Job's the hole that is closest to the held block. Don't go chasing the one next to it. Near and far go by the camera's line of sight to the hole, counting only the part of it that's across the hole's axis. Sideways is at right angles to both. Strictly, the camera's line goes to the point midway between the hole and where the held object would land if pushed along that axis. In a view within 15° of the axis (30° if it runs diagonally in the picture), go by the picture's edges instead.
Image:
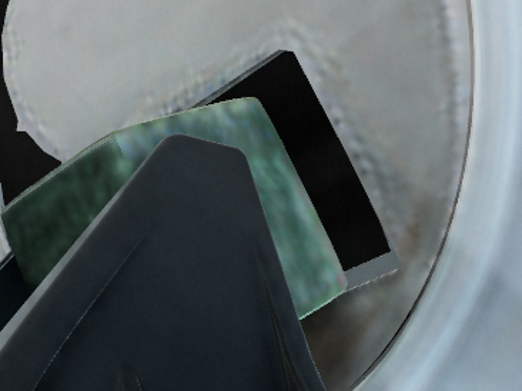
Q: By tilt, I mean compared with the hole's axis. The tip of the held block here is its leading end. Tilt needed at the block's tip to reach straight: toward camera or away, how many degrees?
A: Away, 7°
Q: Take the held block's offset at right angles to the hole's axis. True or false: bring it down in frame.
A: False
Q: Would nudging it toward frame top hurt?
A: No
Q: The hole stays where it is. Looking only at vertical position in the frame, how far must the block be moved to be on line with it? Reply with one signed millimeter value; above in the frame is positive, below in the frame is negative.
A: +2 mm
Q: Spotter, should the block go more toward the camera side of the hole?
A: Yes
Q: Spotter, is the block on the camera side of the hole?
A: No
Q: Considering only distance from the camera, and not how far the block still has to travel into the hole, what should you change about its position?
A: Move it closer to the camera
